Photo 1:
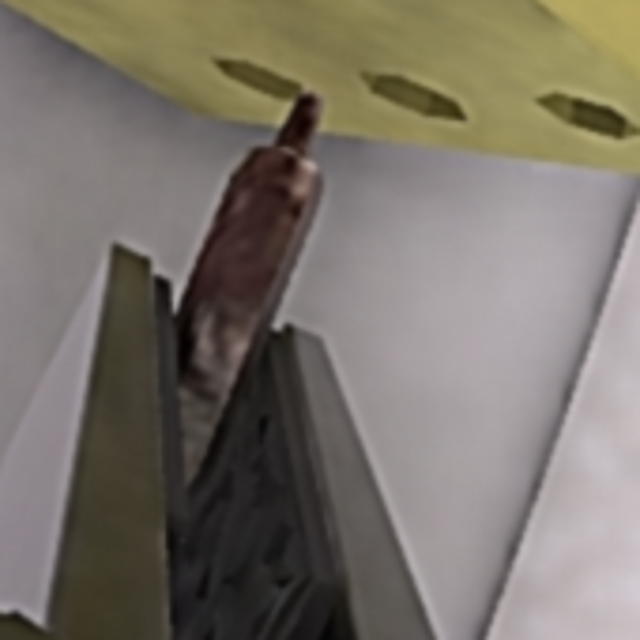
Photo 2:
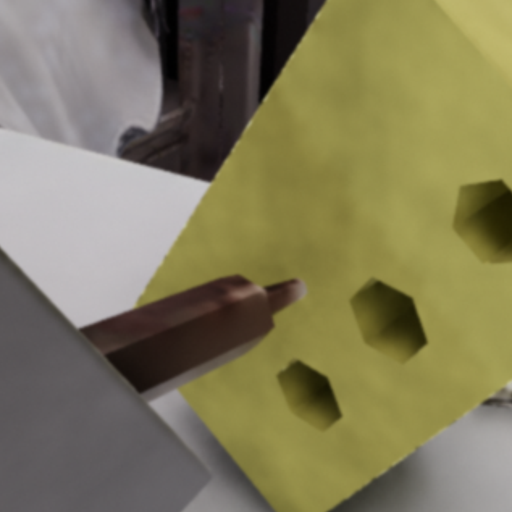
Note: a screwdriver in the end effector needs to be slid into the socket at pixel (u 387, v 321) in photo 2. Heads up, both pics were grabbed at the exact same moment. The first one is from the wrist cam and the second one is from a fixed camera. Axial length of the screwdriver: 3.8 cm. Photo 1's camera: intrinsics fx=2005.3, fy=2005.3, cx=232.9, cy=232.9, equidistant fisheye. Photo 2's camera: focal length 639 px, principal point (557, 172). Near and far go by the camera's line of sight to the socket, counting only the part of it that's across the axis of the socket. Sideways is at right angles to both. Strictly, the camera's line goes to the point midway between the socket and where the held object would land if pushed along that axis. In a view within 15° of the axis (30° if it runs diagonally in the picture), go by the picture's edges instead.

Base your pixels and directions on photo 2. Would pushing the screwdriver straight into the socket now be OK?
Not yet. Tilt the screwdriver's rear end 6° toward the bottom of the picture and 4° further from the camera, pivoting on its leading end. Shift the screwdriver 8.9 mm toward the bottom of the picture and 3.8 mm nearer to the camera. Then slide it straight in.
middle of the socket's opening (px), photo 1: (413, 96)
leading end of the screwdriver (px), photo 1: (313, 96)
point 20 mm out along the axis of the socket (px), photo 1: (338, 298)
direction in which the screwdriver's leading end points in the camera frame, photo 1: [0.36, -0.89, 0.28]
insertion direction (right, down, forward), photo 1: [0.35, -0.92, 0.15]
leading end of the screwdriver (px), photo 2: (299, 287)
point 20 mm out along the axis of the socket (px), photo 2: (246, 430)
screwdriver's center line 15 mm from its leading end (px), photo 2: (175, 340)
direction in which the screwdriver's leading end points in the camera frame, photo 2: [0.42, -0.17, 0.89]
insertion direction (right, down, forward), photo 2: [0.41, -0.29, 0.87]
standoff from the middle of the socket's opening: 4.4 mm
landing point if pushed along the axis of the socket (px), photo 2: (327, 271)
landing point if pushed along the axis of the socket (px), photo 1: (329, 52)
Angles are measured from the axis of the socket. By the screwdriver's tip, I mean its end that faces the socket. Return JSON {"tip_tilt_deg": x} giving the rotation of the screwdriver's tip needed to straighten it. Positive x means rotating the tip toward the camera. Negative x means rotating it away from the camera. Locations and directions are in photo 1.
{"tip_tilt_deg": 7}
